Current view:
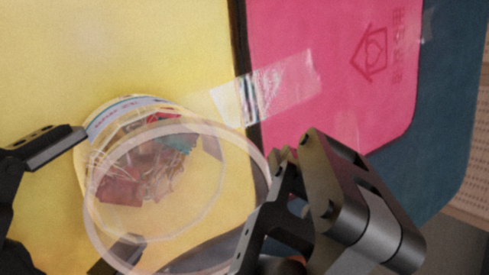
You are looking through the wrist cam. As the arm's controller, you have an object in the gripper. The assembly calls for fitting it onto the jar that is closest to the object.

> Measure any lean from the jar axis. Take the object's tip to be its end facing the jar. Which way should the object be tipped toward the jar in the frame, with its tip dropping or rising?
dropping

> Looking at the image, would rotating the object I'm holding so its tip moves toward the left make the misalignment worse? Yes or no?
No
